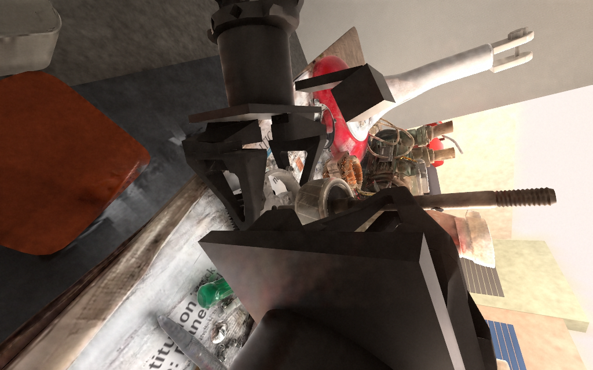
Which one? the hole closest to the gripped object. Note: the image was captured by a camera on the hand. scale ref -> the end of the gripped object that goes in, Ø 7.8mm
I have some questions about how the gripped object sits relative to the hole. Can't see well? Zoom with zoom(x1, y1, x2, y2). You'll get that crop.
zoom(250, 160, 350, 260)
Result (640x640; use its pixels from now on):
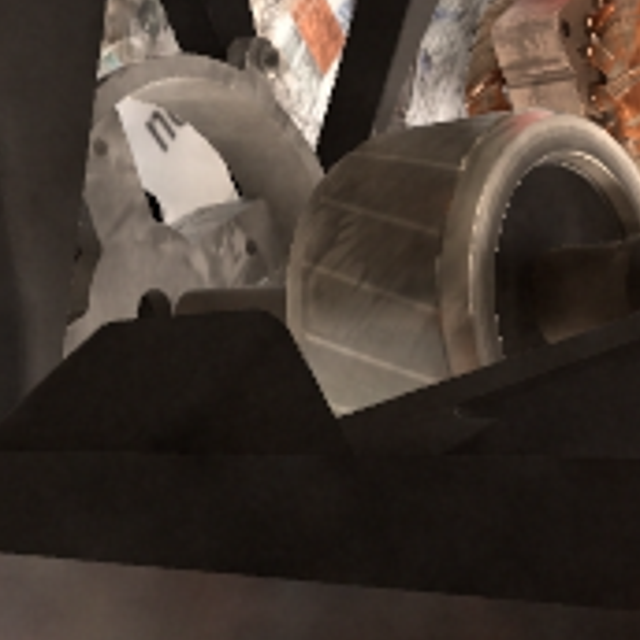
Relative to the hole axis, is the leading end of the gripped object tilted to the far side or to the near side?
Far side
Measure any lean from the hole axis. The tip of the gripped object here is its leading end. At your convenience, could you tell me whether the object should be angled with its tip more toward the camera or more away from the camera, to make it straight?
Toward
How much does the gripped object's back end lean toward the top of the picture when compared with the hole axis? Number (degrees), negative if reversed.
0
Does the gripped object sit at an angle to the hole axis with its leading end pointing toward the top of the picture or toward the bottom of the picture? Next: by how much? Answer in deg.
0 degrees
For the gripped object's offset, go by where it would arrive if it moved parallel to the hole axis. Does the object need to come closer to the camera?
No.
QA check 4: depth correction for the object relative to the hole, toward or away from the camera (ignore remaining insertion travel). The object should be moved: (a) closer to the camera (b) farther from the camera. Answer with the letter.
b
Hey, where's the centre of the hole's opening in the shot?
(155, 314)
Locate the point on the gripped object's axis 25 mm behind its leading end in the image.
(314, 309)
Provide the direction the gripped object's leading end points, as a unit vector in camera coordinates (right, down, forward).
[-0.71, 0.11, 0.69]
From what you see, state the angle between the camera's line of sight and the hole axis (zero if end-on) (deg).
49
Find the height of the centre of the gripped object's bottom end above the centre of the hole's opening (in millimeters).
11.0
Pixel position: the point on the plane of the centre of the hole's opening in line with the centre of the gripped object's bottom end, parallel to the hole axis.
(139, 318)
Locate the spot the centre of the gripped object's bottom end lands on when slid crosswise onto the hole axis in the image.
(209, 311)
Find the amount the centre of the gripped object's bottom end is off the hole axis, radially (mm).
3.8
